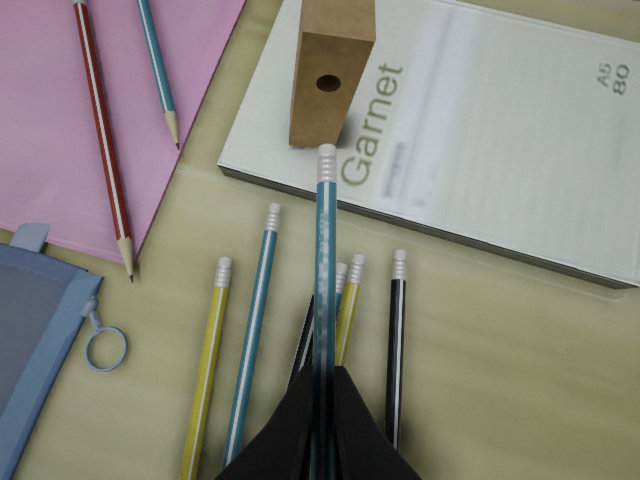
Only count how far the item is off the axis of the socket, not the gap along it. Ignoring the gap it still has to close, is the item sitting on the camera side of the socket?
No
